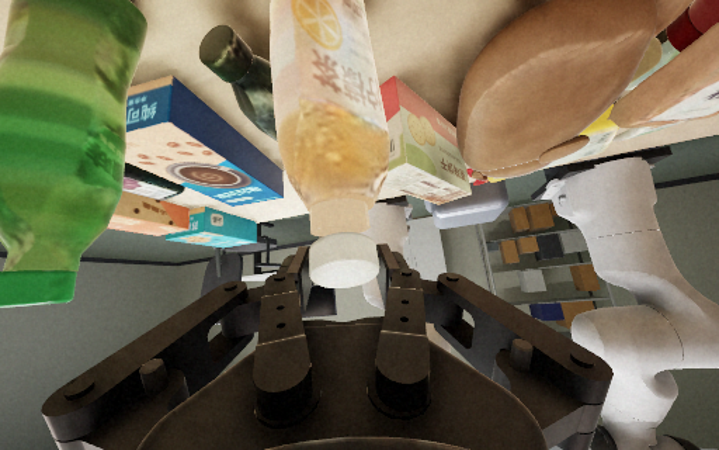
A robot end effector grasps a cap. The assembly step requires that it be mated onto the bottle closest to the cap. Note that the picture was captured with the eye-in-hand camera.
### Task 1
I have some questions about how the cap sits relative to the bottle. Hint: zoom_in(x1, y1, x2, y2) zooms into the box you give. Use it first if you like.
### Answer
zoom_in(250, 190, 400, 340)
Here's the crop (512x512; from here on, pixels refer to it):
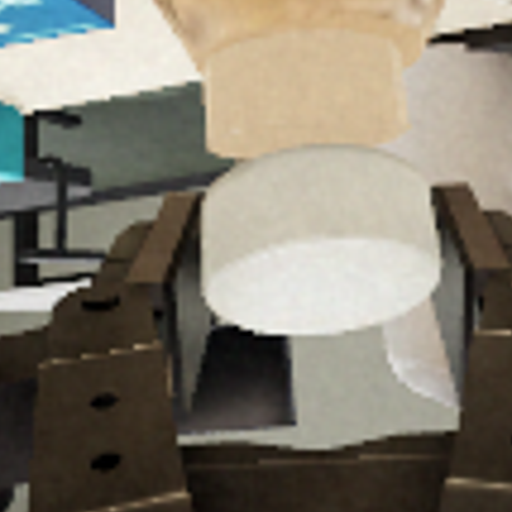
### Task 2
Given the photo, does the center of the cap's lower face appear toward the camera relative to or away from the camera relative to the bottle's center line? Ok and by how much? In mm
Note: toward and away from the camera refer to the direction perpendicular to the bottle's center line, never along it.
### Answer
Unclear from this view: probably between 3.0 mm toward and 13.0 mm away. A closer look or another angle would help.
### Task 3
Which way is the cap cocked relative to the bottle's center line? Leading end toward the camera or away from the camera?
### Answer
Away
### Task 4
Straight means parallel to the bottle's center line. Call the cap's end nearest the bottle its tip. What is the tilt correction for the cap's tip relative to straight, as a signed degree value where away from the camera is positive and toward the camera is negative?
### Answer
-20.1°
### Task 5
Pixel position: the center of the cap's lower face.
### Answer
(316, 202)
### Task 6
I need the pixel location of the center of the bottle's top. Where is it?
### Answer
(309, 140)
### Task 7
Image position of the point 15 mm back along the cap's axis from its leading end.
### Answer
(323, 282)
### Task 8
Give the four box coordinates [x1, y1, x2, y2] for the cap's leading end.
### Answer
[202, 141, 427, 252]
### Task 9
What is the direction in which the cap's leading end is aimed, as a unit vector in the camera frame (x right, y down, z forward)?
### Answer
[-0.12, -0.83, 0.55]
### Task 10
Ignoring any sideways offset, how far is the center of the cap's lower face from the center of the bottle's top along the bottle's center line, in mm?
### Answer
9.0 mm
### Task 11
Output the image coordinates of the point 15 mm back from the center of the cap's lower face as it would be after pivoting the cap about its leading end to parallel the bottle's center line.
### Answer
(323, 289)
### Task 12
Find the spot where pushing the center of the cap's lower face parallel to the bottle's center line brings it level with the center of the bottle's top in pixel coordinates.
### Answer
(312, 151)
